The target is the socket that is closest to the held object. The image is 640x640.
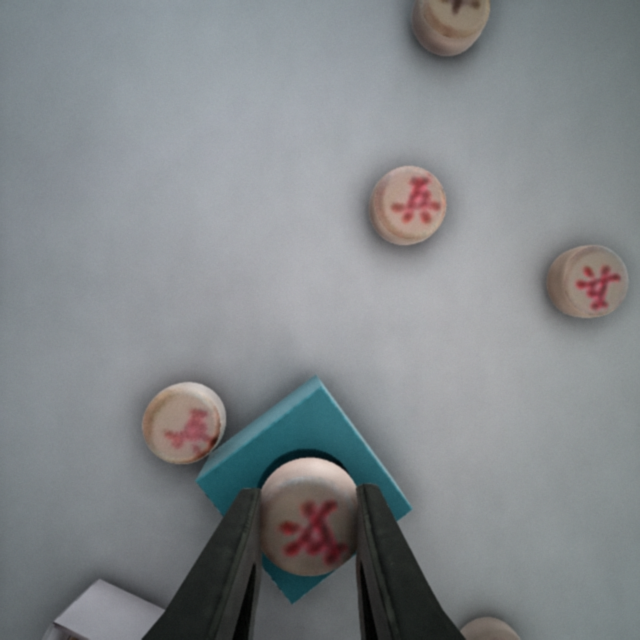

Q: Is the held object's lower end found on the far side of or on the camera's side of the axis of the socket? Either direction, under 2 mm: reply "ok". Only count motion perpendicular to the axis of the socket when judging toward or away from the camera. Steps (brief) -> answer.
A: Leading end at [309, 503], socket at [305, 497]
Gap along the axis ≈ 16.5 mm
Pushed straight in, it lands at [306, 476]
Its miss has a component of 21.3 px towards the camera
Scale that way ≈ 3.27 px/mm
Offset = 21.3 / 3.27 = 6.5 mm
Answer: Camera's side
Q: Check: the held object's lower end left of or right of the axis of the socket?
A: Right
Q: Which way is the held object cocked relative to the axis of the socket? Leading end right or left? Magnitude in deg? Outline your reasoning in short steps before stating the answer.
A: Leading end at [309, 503]
10 mm back along its center line: [308, 528]
If it were straight, that would be at [312, 524]
The difference has a component of 3.7 px left
At about 4.31 px/mm, that's 3.7 / 4.31 = 0.9 mm
Its rear end leans asin(0.9 / 10) = 5° that way, so its leading end points right
Answer: 5° right
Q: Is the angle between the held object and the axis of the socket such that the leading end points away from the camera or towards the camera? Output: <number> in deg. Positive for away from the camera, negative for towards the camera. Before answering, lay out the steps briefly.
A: Leading end at [309, 503]
10 mm back along its center line: [308, 528]
If it were straight, that would be at [312, 524]
The difference has a component of 3.5 px away from the camera
At about 4.24 px/mm, that's 3.5 / 4.24 = 0.8 mm
Its rear end leans asin(0.8 / 10) = 5° that way, so its leading end points towards the camera
Answer: -5
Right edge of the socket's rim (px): [354, 491]
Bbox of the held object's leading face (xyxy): [259, 455, 359, 549]
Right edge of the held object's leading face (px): [359, 498]
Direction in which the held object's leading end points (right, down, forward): [-0.01, -0.10, 0.99]
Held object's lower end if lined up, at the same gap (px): [308, 528]
